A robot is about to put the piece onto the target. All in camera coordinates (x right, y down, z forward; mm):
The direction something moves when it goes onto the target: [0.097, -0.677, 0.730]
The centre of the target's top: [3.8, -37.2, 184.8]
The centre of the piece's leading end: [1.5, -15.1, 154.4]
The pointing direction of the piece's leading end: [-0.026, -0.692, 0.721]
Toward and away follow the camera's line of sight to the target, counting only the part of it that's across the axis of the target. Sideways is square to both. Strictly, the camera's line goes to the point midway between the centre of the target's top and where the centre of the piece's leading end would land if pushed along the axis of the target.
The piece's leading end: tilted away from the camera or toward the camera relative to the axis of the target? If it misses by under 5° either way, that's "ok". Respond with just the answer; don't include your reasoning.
ok
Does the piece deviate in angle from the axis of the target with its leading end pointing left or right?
Left
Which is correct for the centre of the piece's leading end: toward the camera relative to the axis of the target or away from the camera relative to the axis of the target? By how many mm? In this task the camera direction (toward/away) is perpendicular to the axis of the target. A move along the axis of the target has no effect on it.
Toward, 4.6 mm
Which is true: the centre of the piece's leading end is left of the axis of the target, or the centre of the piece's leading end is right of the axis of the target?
Right
